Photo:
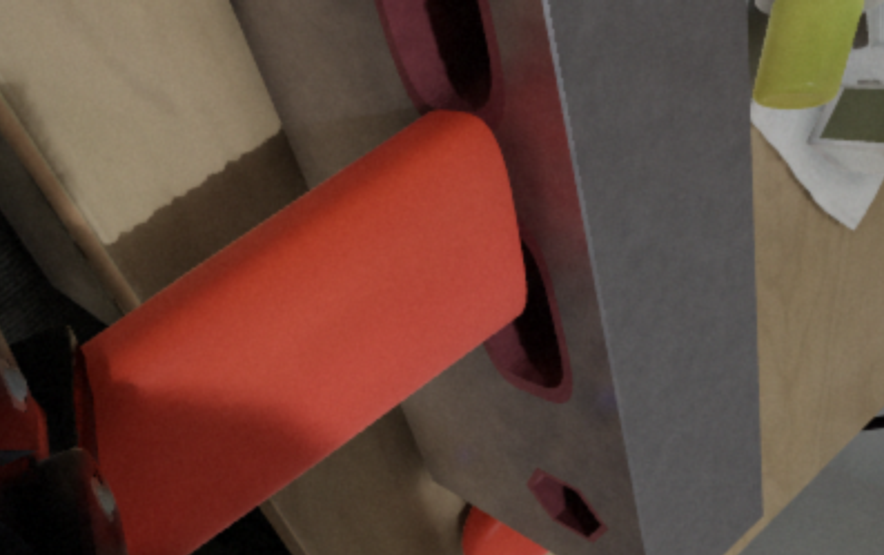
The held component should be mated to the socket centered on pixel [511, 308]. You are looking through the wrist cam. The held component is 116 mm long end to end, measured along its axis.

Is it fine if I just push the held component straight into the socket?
Not yet. Tilt the held component's tail end 4° toward the bottom of the picture, pivoting on its leading end. Shift the held component 17 mm toward the bottom of the picture and 18 mm further from the camera. Then guide it straight in.
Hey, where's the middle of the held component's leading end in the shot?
(476, 218)
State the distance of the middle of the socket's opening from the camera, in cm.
16.9 cm
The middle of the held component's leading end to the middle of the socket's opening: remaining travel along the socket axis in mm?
4 mm
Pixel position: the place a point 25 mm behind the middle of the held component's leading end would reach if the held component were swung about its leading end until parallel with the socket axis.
(373, 304)
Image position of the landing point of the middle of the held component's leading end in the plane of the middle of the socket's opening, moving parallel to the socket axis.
(494, 204)
